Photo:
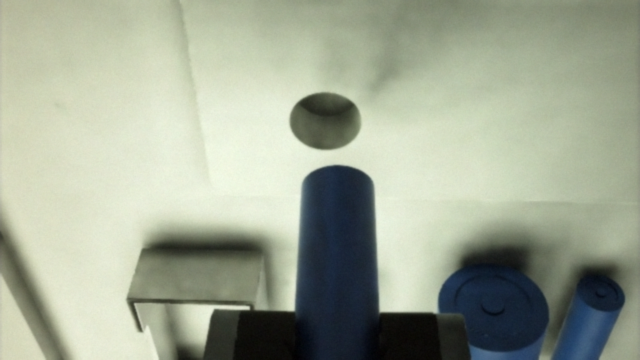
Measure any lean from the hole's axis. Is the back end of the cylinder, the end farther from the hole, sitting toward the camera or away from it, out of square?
Away from it
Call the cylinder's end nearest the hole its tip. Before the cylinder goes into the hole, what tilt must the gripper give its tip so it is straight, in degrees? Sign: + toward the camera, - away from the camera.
-7°
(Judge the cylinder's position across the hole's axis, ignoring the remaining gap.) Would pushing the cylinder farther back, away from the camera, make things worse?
Yes
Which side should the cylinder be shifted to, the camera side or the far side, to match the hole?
The camera side, 2.1 mm.
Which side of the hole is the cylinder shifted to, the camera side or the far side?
The far side, 2.1 mm.
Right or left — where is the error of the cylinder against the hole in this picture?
Right
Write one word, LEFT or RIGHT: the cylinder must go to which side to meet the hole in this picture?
LEFT
